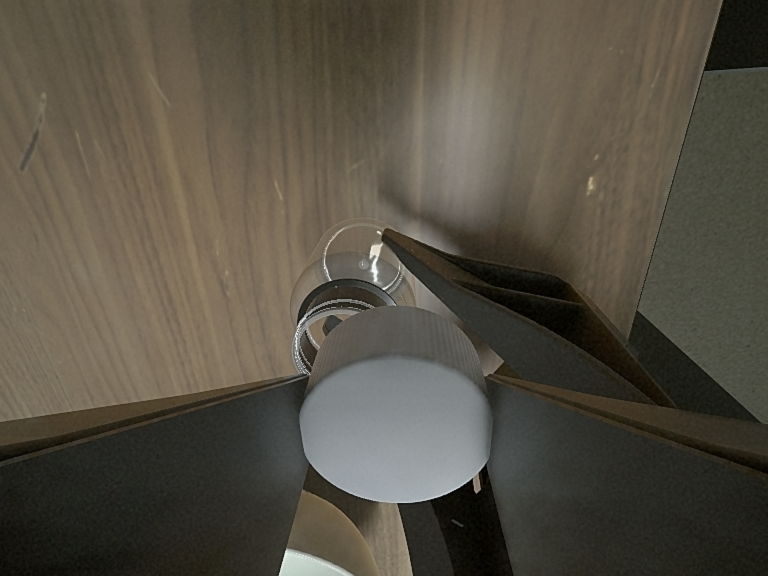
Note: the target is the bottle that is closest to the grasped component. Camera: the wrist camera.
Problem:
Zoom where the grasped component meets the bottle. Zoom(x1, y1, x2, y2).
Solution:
zoom(100, 70, 530, 500)
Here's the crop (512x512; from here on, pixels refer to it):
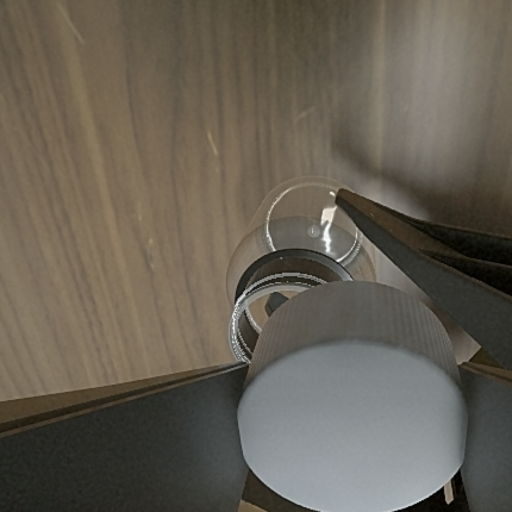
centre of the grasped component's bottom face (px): (357, 367)
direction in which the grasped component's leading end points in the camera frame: [0.03, -0.44, 0.90]
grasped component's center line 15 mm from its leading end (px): (357, 426)
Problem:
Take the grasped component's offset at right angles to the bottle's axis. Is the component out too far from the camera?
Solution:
No
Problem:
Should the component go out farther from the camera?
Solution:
Yes
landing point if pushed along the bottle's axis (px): (356, 291)
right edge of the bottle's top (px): (355, 347)
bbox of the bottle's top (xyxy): [227, 285, 354, 391]
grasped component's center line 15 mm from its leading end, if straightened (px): (358, 426)
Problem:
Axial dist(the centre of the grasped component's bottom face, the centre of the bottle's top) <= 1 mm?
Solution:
no
